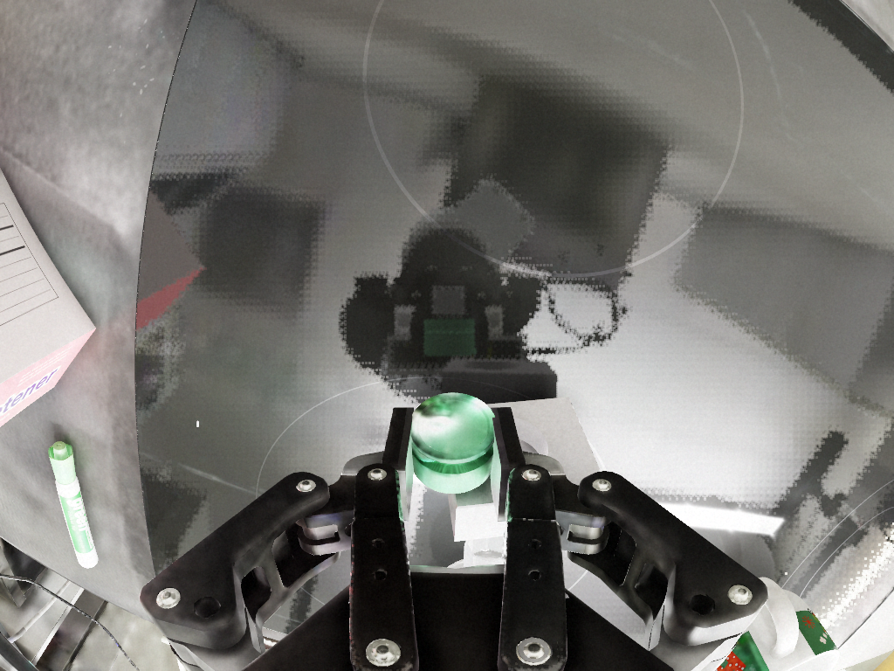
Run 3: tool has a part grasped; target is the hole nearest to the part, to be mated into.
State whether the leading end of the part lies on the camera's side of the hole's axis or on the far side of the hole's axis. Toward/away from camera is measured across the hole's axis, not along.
camera's side
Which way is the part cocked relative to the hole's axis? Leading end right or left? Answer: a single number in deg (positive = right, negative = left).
+1
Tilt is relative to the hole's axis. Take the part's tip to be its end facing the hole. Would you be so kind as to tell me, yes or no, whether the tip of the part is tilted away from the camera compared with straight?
Yes
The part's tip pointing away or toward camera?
away
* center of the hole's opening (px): (507, 446)
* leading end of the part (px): (452, 458)
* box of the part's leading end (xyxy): [410, 426, 493, 494]
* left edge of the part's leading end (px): (411, 454)
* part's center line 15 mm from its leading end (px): (452, 433)
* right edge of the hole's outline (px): (548, 449)
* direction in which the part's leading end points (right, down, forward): [0.01, 0.77, 0.63]
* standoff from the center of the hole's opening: 4.5 mm
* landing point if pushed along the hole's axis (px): (452, 466)
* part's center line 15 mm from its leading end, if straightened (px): (453, 431)
